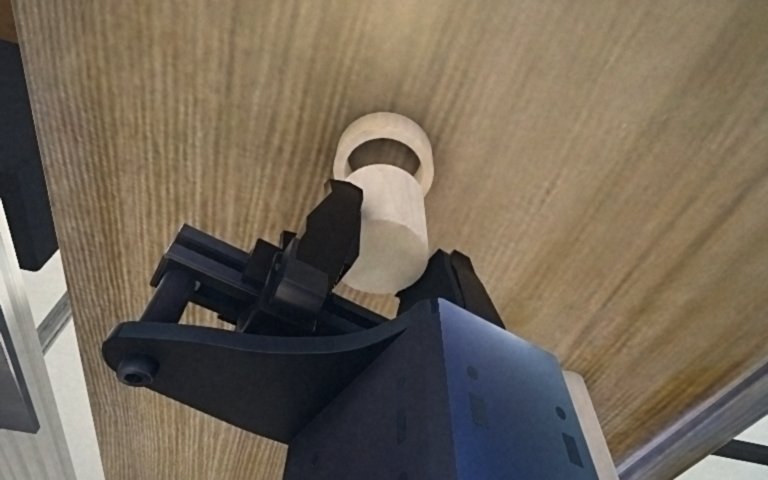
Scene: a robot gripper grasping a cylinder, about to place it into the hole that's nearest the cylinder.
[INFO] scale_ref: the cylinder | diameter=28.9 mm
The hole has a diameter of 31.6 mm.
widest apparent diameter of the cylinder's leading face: 85 px
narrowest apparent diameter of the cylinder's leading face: 72 px
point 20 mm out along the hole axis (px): [381, 201]
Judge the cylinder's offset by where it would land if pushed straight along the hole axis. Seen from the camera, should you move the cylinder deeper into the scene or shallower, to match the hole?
Deeper
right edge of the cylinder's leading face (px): [423, 203]
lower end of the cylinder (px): [380, 201]
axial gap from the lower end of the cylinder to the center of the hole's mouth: 33.6 mm
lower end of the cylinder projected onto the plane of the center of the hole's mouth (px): [383, 154]
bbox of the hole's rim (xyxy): [344, 138, 422, 206]
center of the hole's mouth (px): [383, 174]
